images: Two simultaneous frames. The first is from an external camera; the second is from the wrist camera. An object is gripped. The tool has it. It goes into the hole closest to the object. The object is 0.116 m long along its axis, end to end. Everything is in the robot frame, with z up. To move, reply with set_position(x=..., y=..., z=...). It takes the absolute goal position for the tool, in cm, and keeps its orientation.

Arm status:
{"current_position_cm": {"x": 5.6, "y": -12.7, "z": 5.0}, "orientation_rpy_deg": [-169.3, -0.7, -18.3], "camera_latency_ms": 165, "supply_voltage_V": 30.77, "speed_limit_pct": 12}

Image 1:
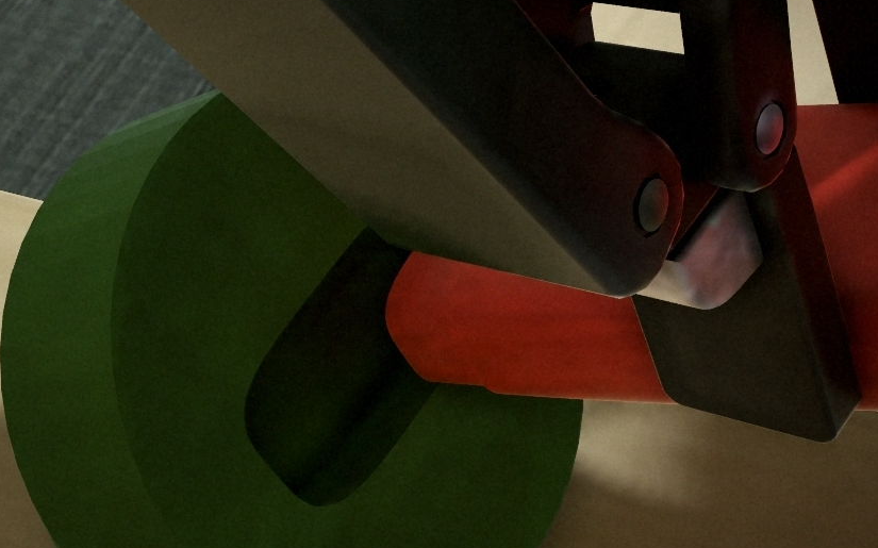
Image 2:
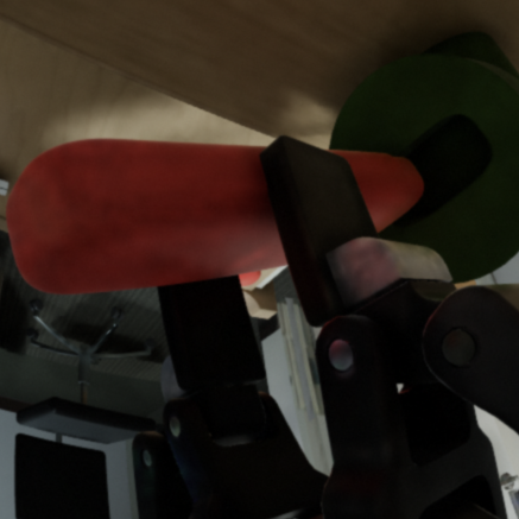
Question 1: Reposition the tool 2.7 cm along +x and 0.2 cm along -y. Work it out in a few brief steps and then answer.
Now at {"x": 5.6, "y": -12.7, "z": 5.0}
Move by {"x": 2.7, "y": -0.2, "z": 0.0}
x: 5.6 + 2.7 = 8.3
y: -12.7 - 0.2 = -12.9
z: 5.0 + 0.0 = 5.0
Answer: set_position(x=8.3, y=-12.9, z=5.0)
